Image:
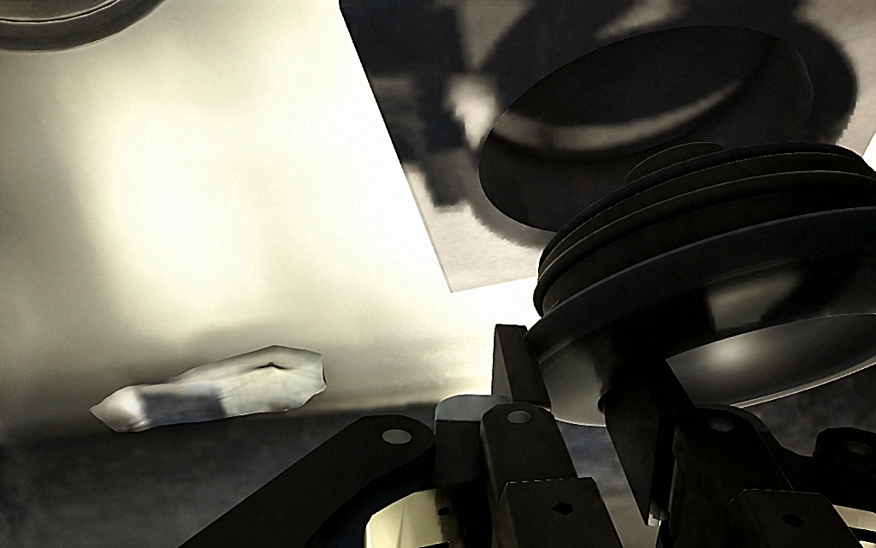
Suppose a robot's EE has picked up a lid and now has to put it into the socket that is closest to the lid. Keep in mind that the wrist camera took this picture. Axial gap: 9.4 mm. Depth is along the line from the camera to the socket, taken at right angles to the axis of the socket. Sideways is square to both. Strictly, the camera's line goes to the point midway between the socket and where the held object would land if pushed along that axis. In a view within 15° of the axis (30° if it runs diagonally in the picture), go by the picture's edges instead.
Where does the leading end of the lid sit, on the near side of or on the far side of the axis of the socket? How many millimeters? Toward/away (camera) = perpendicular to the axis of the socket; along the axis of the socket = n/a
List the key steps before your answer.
Leading end at (675, 171), socket at (643, 147)
Gap along the axis ≈ 9.4 mm
Pushed straight in, it lands at (665, 138)
Its miss has a component of 2.3 px to the near side
Scale that way ≈ 2.33 px/mm
Offset = 2.3 / 2.33 = 1.0 mm
So: near side, 1.0 mm
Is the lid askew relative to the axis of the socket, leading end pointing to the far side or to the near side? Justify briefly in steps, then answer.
If it were straight, the lid would be seen about 60° from end-on
It's seen about 64° from end-on
Its rear end leans 64 - 60 = 4° to the far side, so its leading end points to the near side
So: near side
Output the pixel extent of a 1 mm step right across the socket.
4.4
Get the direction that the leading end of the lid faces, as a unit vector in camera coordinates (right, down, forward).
[-0.17, -0.90, 0.40]
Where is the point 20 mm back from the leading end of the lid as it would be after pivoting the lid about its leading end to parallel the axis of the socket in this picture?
(699, 248)
